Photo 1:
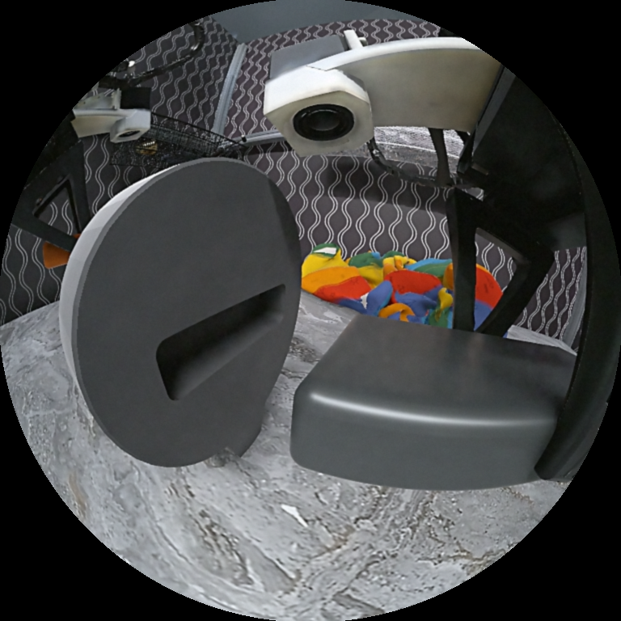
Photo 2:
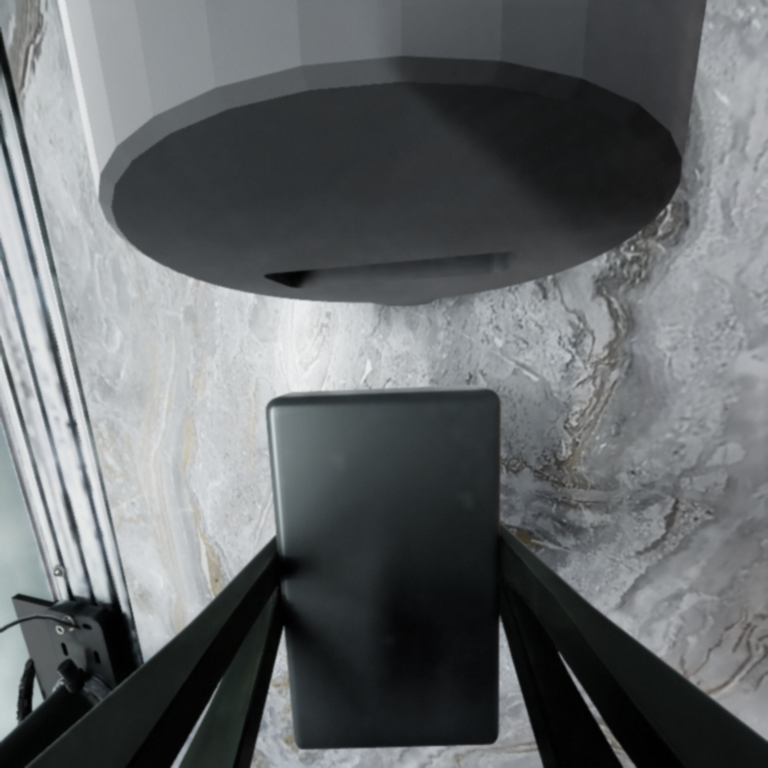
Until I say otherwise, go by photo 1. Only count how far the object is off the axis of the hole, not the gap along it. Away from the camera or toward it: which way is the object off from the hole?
toward
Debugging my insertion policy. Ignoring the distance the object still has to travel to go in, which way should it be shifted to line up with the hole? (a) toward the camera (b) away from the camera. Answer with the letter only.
b
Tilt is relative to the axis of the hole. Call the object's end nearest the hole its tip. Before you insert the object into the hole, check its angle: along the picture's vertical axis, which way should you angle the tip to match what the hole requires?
Up
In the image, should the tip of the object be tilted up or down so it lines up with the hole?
up
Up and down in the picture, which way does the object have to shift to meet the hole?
Up
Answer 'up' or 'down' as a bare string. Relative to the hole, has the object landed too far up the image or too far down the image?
down
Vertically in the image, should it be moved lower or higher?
Higher
